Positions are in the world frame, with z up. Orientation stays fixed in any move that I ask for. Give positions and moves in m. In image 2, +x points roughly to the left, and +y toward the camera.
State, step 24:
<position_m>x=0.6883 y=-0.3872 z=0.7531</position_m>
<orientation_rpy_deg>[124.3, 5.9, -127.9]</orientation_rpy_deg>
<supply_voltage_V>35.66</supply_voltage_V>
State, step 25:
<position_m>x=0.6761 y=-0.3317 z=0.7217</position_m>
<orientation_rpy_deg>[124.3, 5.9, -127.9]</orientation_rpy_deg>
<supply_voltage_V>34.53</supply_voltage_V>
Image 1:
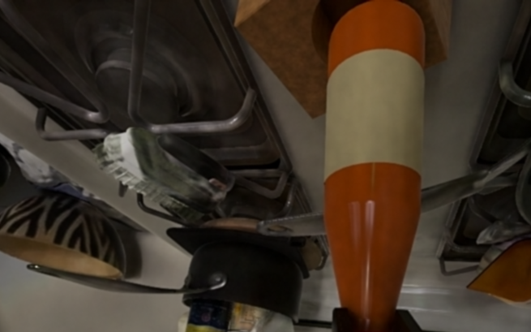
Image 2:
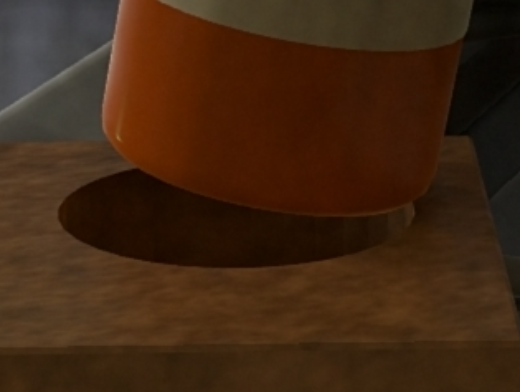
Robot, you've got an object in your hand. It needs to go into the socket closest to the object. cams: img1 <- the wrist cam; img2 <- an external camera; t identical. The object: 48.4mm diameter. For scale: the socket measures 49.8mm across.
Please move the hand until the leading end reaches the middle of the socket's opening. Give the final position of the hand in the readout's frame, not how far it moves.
x=0.6803 y=-0.3236 z=0.7177
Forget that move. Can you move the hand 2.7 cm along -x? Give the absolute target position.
x=0.6491 y=-0.3317 z=0.7217
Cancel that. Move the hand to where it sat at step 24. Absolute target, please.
x=0.6883 y=-0.3872 z=0.7531
